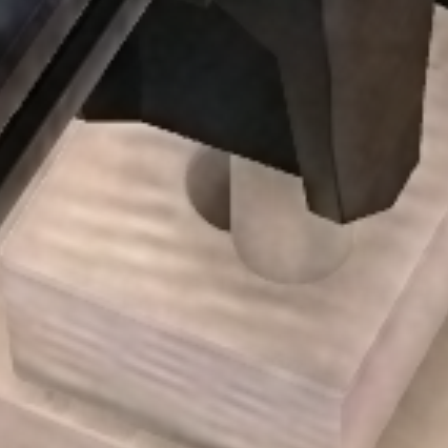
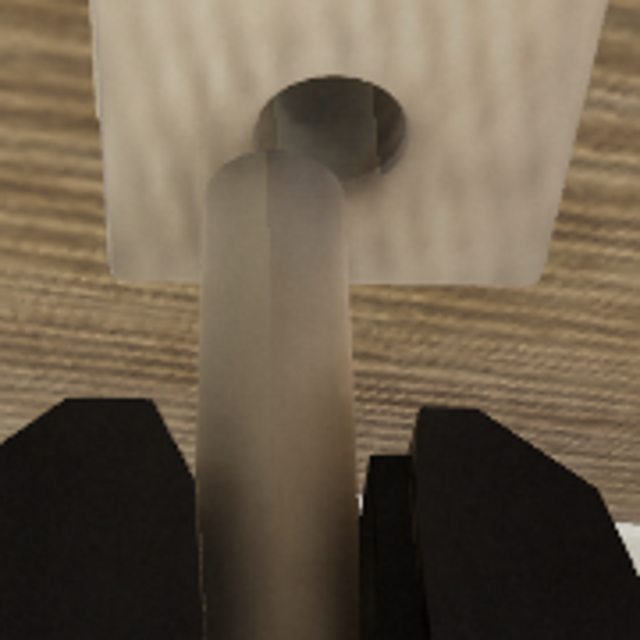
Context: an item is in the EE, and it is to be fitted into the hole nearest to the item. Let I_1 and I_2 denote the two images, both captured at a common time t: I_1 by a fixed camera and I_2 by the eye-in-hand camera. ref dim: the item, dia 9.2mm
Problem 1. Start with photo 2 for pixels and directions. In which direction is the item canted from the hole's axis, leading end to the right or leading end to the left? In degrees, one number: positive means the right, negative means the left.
0
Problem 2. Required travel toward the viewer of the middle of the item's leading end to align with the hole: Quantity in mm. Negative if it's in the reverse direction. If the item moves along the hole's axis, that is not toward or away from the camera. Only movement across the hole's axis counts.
4.9
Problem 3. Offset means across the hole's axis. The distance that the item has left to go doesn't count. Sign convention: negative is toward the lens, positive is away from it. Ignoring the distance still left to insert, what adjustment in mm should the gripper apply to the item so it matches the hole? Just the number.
-4.9
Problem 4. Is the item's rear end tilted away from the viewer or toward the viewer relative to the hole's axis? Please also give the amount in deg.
1 degree away
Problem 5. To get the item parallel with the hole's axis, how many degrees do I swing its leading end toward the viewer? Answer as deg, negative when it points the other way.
-1
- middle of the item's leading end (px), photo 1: [293, 235]
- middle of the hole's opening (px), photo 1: [251, 179]
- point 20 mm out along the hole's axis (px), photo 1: [251, 6]
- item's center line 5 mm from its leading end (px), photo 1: [294, 195]
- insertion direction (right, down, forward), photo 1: [0.08, 0.52, 0.85]
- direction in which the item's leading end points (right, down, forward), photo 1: [0.07, 0.51, 0.86]
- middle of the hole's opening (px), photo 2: [331, 138]
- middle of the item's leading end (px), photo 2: [273, 197]
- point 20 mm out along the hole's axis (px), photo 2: [344, 386]
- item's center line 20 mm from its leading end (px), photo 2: [276, 447]
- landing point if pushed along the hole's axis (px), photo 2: [273, 194]
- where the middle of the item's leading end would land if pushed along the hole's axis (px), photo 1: [293, 237]
